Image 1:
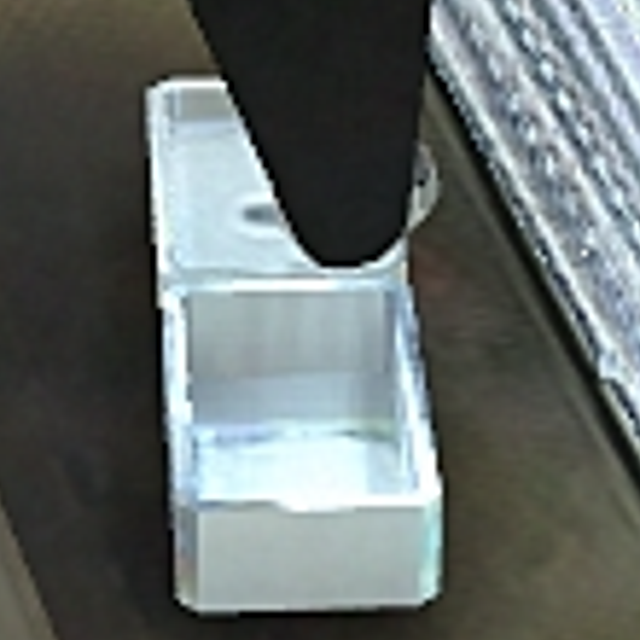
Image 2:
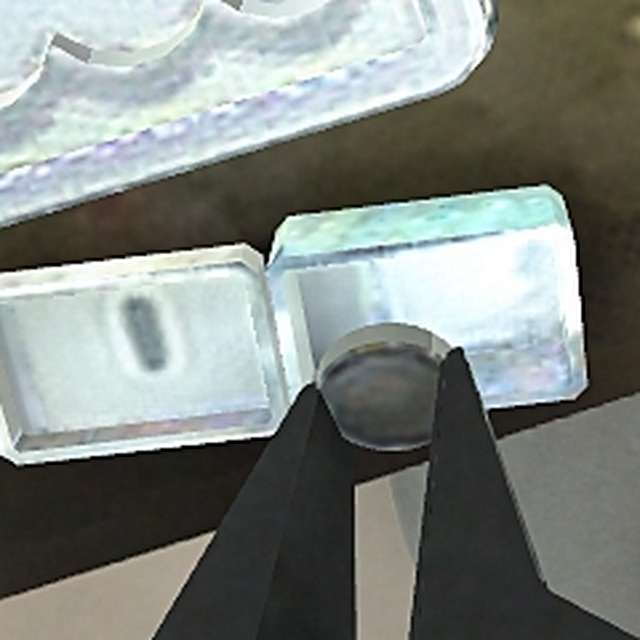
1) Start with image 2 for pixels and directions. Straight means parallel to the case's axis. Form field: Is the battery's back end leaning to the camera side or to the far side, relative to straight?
The back end leans 12° to the far side.

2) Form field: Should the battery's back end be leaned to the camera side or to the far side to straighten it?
The back end should be leaned 12° to the camera side.

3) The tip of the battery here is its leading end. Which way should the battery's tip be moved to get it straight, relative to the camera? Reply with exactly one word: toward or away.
away

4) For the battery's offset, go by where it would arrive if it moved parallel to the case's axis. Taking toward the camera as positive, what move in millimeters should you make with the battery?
-4.0 mm

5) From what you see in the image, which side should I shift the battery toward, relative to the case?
The right
